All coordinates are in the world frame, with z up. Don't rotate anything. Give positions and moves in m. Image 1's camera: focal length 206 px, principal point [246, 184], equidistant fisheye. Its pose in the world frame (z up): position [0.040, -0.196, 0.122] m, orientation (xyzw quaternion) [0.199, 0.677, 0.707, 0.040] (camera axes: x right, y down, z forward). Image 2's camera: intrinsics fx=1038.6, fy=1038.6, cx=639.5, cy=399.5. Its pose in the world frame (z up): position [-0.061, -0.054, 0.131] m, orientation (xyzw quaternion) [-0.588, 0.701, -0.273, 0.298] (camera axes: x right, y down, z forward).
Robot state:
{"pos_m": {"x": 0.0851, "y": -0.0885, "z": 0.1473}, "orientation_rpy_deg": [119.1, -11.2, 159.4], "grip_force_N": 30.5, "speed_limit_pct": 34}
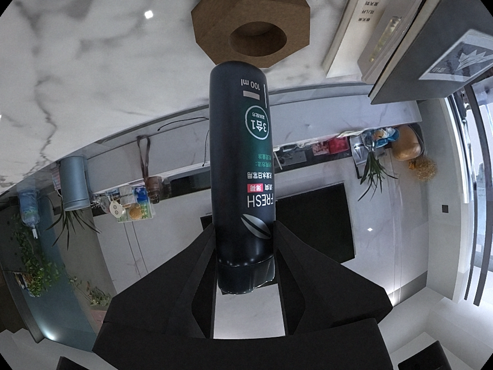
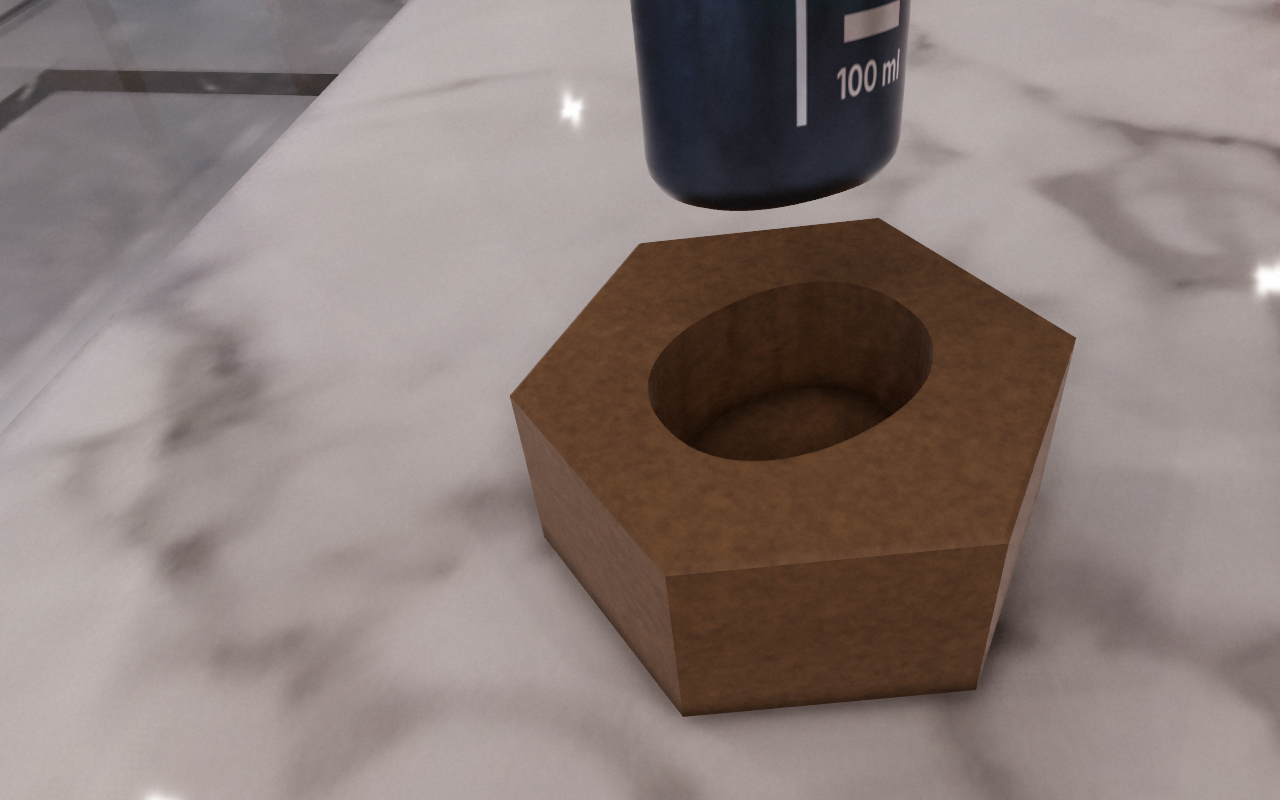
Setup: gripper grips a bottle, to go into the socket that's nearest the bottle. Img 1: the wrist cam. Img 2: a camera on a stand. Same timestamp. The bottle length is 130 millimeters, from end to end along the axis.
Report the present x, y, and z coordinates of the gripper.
{"x": 0.0851, "y": -0.0885, "z": 0.1473}

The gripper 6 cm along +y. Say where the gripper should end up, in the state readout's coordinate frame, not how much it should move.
{"x": 0.0851, "y": -0.0285, "z": 0.1473}

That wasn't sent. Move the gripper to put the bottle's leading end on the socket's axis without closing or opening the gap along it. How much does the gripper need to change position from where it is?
{"x": -0.0185, "y": 0.0017, "z": 0.0000}
